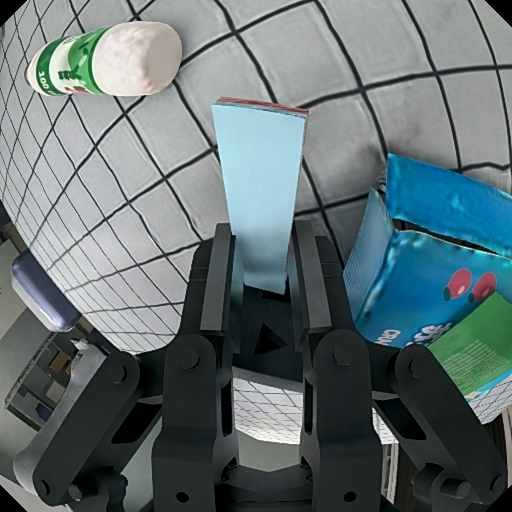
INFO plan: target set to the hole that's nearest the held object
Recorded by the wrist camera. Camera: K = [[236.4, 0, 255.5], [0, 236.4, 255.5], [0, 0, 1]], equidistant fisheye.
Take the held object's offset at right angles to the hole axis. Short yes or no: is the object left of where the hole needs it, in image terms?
Yes
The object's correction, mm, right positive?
6.6 mm
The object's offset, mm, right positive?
-6.6 mm
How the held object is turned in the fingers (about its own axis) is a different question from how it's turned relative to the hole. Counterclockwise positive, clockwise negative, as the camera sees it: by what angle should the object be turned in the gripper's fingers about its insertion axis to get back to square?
17°
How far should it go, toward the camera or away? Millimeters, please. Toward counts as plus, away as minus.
+3.4 mm
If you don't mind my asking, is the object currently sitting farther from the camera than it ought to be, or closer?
farther
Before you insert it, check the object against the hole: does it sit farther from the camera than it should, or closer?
Farther
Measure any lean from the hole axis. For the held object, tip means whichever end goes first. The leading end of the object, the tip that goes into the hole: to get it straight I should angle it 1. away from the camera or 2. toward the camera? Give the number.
2
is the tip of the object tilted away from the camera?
yes
